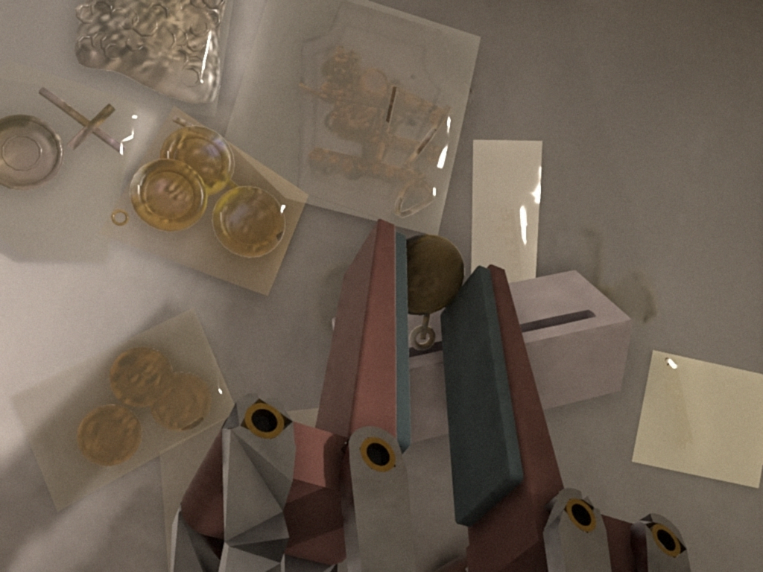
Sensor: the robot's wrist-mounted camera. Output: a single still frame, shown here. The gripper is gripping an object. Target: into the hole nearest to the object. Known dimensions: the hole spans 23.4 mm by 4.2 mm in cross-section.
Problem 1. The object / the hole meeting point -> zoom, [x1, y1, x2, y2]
[320, 190, 540, 410]
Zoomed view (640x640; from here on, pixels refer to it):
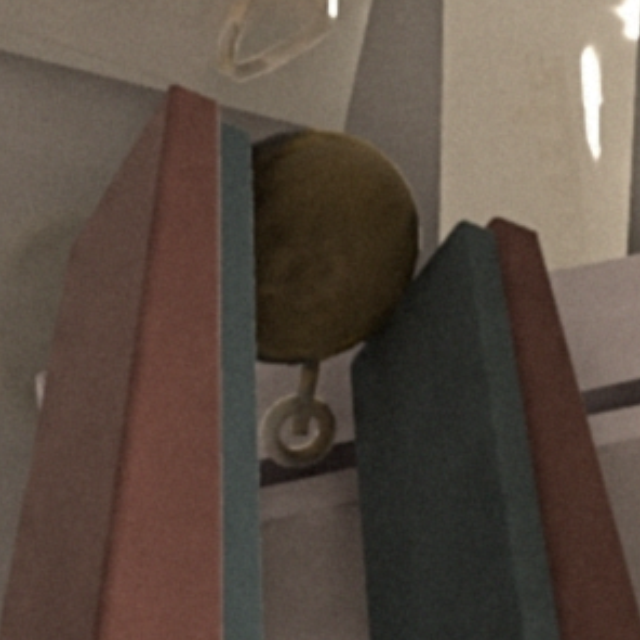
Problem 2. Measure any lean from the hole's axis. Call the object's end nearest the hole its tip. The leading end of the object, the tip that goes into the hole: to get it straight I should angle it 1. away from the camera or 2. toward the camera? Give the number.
1
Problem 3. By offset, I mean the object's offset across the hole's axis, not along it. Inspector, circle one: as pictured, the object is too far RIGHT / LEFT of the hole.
Left
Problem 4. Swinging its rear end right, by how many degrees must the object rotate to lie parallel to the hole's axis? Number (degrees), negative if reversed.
-1
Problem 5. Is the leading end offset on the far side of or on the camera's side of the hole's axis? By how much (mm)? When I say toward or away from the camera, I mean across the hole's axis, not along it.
camera's side, 0.4 mm
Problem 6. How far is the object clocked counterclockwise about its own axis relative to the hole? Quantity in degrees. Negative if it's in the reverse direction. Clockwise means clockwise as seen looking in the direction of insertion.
-9
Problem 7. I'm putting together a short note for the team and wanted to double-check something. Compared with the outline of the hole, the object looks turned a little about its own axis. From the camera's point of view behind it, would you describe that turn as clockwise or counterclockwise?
Clockwise
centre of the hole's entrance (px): (305, 464)
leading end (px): (297, 465)
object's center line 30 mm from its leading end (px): (302, 147)
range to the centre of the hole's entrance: 18.1 cm
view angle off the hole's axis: 54°
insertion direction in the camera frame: [0.03, 0.86, 0.51]
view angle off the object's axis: 61°
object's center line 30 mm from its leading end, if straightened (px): (296, 165)
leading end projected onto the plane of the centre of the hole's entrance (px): (297, 466)
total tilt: 7°
